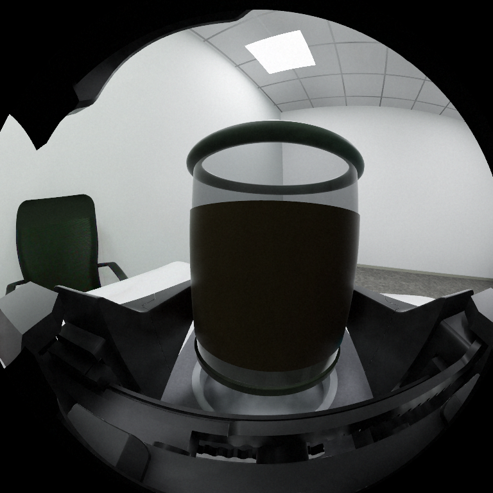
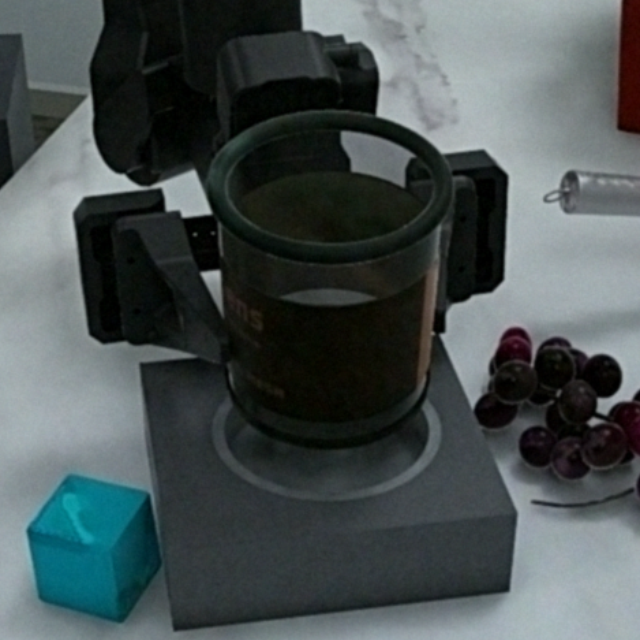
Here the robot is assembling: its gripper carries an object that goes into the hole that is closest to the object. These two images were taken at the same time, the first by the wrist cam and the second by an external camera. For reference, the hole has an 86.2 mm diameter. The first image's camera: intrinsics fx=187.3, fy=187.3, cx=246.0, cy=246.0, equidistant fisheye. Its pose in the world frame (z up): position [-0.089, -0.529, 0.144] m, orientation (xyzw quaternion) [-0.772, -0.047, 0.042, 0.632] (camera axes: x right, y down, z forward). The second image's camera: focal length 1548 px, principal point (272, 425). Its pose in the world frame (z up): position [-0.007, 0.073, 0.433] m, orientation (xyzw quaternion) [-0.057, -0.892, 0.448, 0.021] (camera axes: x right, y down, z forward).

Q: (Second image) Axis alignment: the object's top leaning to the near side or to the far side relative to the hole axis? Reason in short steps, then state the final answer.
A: If it were straight, the object would be seen about 55° from end-on
It's seen about 47° from end-on
Its top leans 55 - 47 = 8° to the near side, so its lower end points to the far side
Answer: near side
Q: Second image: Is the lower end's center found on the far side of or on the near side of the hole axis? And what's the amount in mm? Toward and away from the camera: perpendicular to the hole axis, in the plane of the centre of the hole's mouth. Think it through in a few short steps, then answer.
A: The second image: lower end at (327, 378), hole at (326, 427)
The first image: lower end at (267, 344), hole at (265, 371)
Let g be the gap along the axis, d the offset away from the second image's camera, and s the offset to the right in the second image
s ≈ 0.2 mm
In the second image it looks 20.1 mm out along the axis: 0.8 g + 0.6 d = 20.1
In the first image it looks 16.8 mm out along the axis: 0.65 g - 0.75 d + 0.11 s = 16.8
Solving: g = 25.4 mm, d = -0.4 mm
Answer: near side, 0.4 mm
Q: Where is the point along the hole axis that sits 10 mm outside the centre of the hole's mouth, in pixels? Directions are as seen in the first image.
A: (266, 362)
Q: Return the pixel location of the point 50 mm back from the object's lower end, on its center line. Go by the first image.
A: (273, 261)
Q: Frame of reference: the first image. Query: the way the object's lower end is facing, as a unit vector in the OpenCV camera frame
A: [-0.03, 1.00, 0.07]
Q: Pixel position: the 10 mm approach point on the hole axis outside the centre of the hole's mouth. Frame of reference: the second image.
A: (326, 408)
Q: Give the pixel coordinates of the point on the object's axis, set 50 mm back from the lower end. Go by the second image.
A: (328, 283)
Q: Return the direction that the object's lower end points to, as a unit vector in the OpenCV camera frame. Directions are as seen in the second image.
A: [0.02, 0.72, 0.70]
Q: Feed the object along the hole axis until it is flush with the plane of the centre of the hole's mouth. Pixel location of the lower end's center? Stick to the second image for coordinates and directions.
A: (326, 428)
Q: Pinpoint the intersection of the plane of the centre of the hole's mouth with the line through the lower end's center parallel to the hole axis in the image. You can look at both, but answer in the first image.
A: (265, 371)
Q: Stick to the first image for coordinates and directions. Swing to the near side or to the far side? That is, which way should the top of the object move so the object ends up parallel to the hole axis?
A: near side
